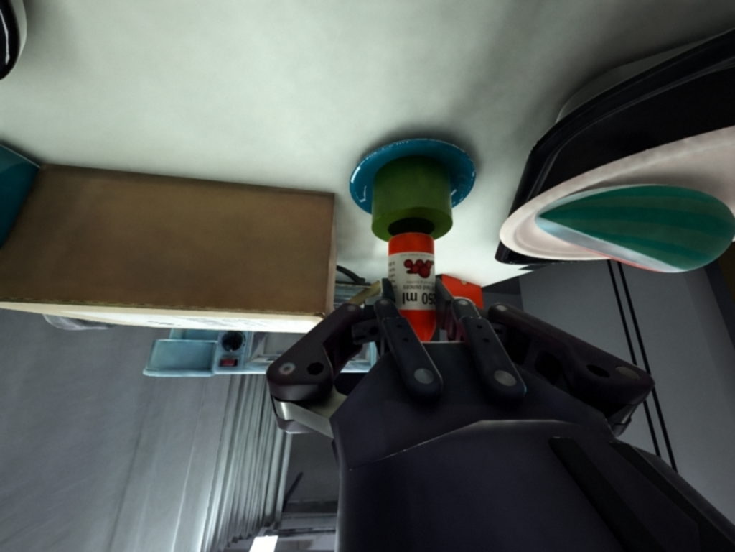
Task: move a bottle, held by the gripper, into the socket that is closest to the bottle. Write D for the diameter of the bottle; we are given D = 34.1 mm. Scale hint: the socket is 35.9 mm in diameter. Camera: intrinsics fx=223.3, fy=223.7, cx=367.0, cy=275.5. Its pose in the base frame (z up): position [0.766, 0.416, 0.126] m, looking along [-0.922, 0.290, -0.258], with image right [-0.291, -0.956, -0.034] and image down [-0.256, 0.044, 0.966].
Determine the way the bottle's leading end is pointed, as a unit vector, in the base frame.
[0.13, -0.02, -0.99]

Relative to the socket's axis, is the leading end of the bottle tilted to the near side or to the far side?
near side

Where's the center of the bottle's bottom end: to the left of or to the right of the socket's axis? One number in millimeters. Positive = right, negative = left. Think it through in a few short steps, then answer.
Leading end at (410, 238), socket at (410, 229)
Gap along the axis ≈ 8.7 mm
Pushed straight in, it lands at (410, 227)
Its miss has a component of 0.2 px left
Scale that way ≈ 1.33 px/mm
Offset = 0.2 / 1.33 = 0.2 mm
Answer: -0.2

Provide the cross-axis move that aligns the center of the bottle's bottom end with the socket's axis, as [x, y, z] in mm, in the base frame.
[-2.5, 0.1, 0.0]

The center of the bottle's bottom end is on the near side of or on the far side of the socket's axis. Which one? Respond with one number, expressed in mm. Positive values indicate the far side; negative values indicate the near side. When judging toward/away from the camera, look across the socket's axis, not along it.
-2.5

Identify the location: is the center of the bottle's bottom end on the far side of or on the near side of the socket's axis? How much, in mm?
2.5 mm to the near side

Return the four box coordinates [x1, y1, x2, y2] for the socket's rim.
[387, 217, 434, 239]

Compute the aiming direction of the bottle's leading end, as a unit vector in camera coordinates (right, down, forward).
[0.02, -0.99, 0.13]

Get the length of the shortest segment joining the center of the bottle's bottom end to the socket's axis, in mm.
2.5
